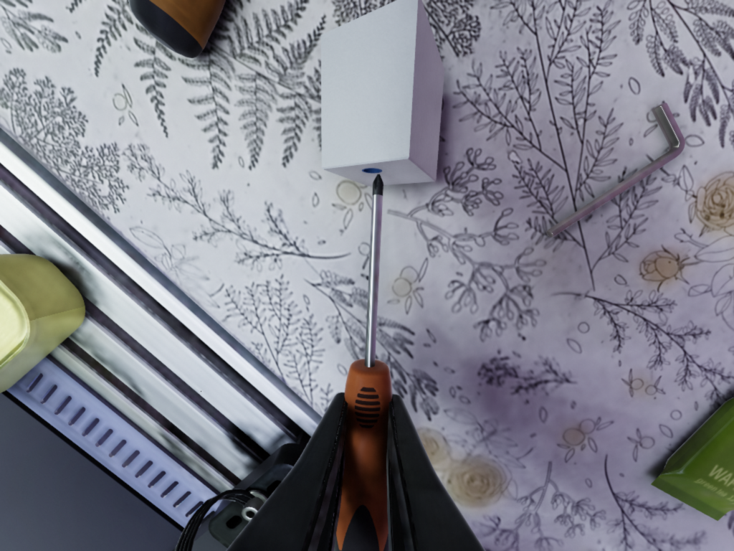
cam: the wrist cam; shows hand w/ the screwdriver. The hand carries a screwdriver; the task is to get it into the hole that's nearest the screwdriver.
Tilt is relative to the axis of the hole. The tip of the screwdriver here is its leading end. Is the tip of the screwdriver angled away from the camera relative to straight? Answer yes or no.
yes
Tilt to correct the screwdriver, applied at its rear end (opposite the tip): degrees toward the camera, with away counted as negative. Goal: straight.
-7°
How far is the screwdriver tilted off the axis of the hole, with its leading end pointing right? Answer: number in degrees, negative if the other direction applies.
1
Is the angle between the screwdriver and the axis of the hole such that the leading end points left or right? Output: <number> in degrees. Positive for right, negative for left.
1
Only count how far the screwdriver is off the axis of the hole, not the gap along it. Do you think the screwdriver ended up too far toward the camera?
Yes
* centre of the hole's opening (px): (371, 170)
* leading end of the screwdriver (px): (378, 174)
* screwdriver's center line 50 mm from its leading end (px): (372, 309)
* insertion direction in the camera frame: [0.03, -0.98, -0.18]
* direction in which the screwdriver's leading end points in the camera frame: [0.05, -1.00, -0.06]
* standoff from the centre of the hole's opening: 2 mm
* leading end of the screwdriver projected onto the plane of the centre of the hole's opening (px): (378, 168)
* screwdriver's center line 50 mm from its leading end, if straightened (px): (373, 305)
